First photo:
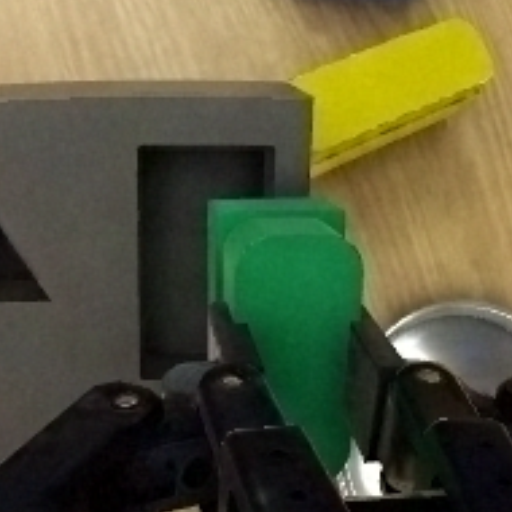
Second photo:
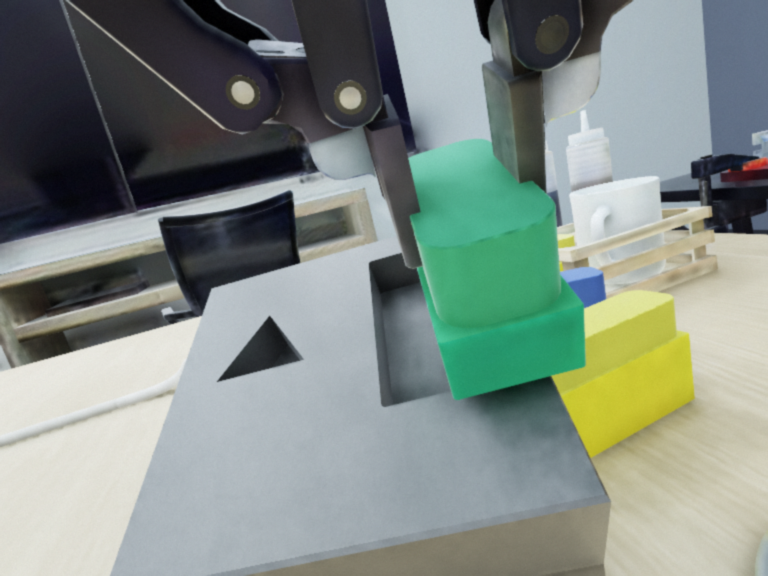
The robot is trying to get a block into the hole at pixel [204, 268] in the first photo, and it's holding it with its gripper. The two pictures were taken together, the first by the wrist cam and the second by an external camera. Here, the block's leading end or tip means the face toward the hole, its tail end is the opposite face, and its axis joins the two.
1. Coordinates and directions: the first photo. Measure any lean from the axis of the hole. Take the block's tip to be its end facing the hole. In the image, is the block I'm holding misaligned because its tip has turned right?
No
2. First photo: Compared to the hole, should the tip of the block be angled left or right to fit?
Right.
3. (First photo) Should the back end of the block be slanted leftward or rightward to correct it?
It should be slanted leftward.
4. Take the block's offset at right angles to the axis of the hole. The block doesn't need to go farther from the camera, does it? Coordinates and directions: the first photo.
No, it doesn't.
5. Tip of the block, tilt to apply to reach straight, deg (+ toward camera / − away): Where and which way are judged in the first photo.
5°
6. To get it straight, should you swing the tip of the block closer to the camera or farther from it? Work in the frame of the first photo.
closer
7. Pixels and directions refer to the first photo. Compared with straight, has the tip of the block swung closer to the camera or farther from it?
farther
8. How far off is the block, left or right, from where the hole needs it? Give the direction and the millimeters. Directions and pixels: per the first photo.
12.1 mm right
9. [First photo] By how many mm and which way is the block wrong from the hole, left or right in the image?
12.1 mm right
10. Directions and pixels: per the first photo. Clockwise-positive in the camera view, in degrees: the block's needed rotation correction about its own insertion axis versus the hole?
2°
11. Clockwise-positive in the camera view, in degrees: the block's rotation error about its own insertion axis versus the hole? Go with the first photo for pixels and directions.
-2°
